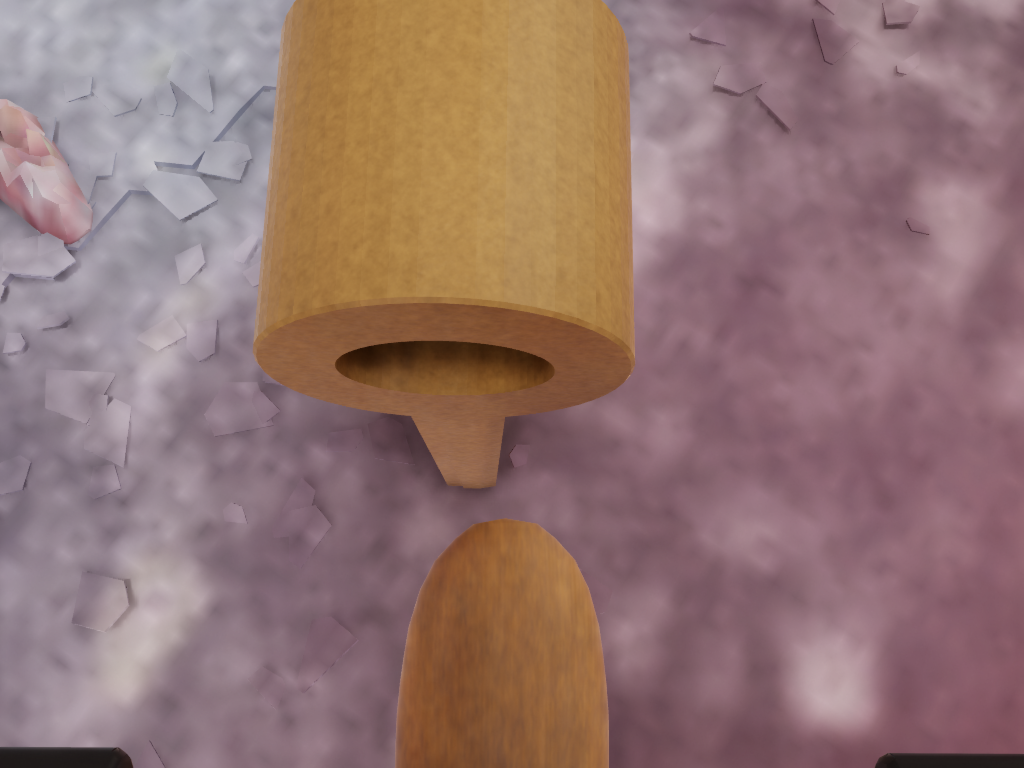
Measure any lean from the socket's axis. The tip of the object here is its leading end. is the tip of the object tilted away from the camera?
no

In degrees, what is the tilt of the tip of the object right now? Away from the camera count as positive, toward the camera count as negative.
-9°

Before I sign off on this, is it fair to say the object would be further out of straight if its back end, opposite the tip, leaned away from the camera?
Yes

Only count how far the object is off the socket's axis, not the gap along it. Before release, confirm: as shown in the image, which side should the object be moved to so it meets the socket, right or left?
Left

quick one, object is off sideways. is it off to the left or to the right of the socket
to the right

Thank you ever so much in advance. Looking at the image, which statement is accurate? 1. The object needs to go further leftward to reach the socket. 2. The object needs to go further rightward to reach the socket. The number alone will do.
1

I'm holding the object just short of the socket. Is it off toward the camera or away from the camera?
It's off away from the camera.

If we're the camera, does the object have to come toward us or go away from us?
toward us

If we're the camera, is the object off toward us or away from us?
away from us
